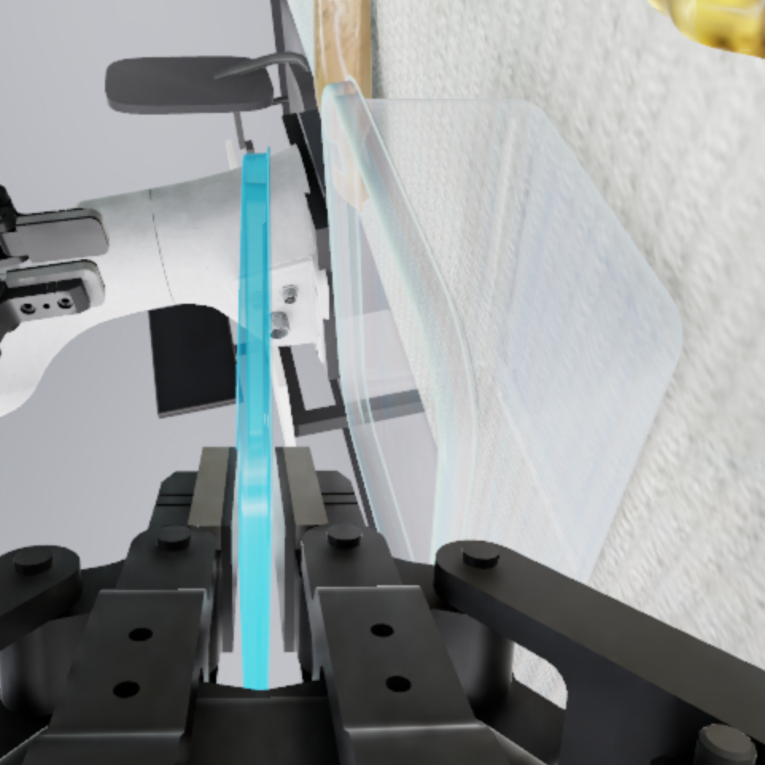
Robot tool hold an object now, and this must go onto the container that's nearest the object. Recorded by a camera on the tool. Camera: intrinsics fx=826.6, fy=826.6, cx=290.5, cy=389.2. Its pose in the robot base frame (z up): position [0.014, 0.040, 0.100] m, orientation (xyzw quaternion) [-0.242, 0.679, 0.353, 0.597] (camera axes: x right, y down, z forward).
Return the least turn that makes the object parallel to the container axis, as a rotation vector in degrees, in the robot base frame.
[-7, -8, 0]
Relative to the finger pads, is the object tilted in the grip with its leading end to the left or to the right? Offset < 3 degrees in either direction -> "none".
right
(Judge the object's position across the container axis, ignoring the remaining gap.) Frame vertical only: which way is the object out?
Toward the bottom
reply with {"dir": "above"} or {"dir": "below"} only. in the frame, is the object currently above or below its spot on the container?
{"dir": "below"}
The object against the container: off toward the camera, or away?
away
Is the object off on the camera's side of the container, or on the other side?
the other side
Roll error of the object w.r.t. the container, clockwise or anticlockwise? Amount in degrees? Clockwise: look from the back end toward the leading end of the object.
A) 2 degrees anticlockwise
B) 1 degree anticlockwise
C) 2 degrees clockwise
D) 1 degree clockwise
A
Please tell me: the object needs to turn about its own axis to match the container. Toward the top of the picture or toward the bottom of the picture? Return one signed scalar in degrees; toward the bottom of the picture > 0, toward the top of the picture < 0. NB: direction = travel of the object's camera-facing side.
2
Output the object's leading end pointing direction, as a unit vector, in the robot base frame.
[-0.15, 0.12, -0.98]
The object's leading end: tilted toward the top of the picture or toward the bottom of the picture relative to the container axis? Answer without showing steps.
down
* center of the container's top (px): (373, 397)
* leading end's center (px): (268, 449)
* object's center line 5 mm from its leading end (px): (250, 449)
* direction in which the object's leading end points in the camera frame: [1.00, 0.00, 0.04]
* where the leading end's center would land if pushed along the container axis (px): (374, 428)
